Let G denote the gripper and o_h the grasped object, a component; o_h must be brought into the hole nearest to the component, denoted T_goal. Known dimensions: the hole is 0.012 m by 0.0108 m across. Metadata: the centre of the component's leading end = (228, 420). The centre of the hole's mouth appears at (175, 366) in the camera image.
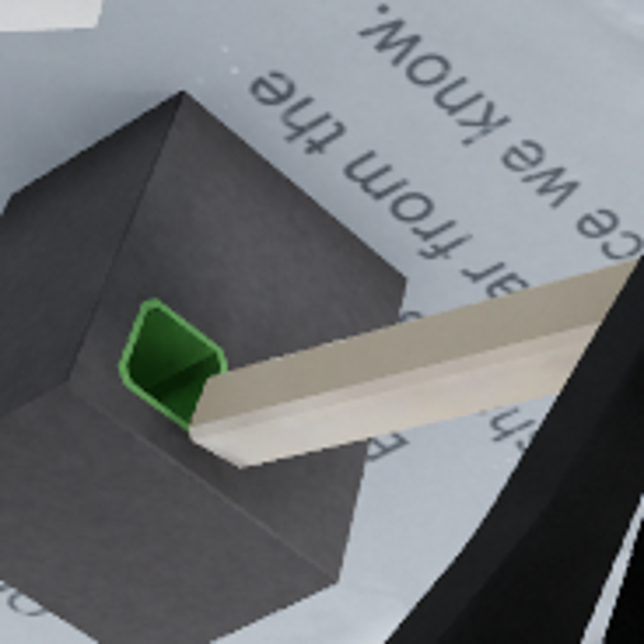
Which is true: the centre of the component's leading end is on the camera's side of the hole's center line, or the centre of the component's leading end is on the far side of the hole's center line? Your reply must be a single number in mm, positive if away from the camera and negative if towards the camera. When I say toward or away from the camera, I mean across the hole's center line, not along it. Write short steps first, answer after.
Leading end at (228, 420), hole at (175, 366)
Gap along the axis ≈ 4.2 mm
Pushed straight in, it lands at (202, 434)
Its miss has a component of 4.1 px towards the camera
Scale that way ≈ 6.33 px/mm
Offset = 4.1 / 6.33 = 0.6 mm
So: -0.6
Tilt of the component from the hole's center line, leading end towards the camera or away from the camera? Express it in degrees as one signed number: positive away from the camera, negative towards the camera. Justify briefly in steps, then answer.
Leading end at (228, 420)
50 mm back along its center line: (541, 341)
If it were straight, that would be at (566, 244)
The difference has a component of 52.7 px towards the camera
At about 5.3 px/mm, that's 52.7 / 5.3 = 9.9 mm
Its rear end leans asin(9.9 / 50) = 11° that way, so its leading end points away from the camera
So: 11
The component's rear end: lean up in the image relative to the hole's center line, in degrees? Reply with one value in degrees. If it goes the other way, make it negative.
-8
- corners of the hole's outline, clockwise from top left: (150, 301), (224, 357), (200, 432), (122, 375)
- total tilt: 14°
